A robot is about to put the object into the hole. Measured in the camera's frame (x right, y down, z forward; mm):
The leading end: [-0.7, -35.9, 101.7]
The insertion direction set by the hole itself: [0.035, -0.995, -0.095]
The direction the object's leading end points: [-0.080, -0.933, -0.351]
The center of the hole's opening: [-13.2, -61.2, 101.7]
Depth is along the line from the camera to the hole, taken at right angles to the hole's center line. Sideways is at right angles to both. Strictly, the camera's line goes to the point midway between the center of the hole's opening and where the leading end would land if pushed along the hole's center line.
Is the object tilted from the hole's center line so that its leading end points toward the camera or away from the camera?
Toward

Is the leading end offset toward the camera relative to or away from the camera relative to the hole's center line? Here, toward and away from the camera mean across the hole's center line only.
Toward

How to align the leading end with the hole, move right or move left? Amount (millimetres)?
13.2 mm left

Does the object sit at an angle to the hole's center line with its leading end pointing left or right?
Left
